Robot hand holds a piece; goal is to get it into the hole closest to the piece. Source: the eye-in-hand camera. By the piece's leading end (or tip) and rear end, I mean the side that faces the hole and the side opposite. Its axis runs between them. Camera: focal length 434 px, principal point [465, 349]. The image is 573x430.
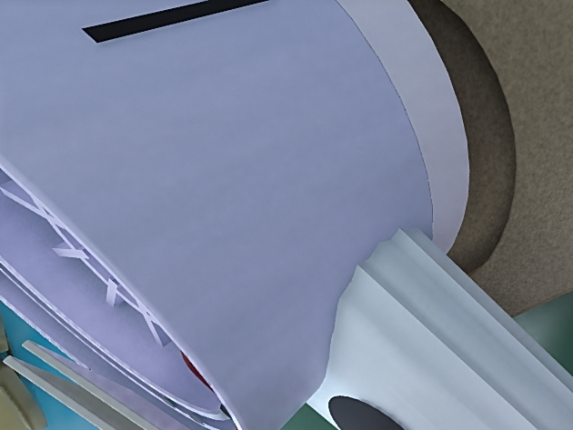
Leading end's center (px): [331, 136]
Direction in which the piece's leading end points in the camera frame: [0.48, -0.66, 0.59]
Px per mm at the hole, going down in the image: 4.8
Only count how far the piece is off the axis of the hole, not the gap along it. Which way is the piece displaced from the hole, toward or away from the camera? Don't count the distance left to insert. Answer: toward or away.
toward
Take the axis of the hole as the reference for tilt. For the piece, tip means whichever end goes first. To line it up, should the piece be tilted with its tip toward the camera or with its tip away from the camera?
Tilt it 12° with its tip away from the camera.
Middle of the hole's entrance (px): [370, 166]
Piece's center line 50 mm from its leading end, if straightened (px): [45, 185]
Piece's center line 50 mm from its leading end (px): [76, 279]
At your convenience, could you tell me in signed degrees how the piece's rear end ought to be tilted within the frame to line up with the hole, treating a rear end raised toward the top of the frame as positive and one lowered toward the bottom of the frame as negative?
+12°
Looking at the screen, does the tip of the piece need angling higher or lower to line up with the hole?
Lower
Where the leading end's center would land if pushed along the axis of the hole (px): [367, 130]
